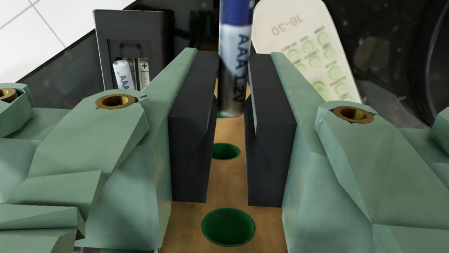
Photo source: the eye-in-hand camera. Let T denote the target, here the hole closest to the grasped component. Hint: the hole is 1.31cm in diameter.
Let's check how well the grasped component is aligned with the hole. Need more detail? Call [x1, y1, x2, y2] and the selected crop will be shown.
[140, 0, 340, 200]
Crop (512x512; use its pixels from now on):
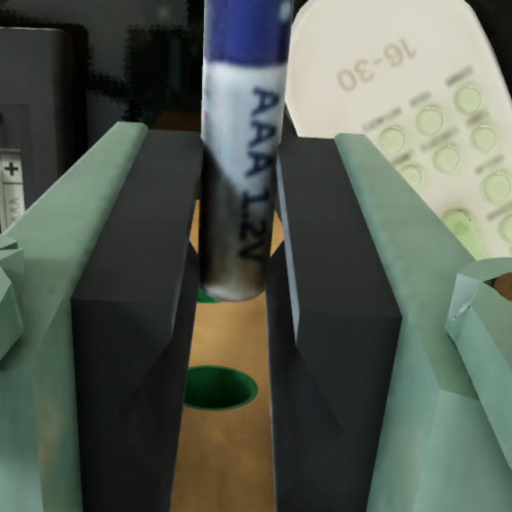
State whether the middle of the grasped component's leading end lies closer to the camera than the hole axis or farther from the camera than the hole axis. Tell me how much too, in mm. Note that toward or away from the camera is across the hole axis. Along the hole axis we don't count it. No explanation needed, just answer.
Farther, 0.5 mm
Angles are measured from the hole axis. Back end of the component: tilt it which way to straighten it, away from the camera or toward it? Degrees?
Away from the camera, 12°
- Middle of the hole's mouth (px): [211, 386]
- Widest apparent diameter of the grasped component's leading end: 70 px
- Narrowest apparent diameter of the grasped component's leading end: 38 px
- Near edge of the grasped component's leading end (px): [231, 306]
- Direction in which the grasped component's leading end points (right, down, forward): [-0.04, 0.81, 0.59]
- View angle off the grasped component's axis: 57 degrees
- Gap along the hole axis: 16.6 mm
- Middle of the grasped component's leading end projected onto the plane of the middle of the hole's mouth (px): [226, 386]
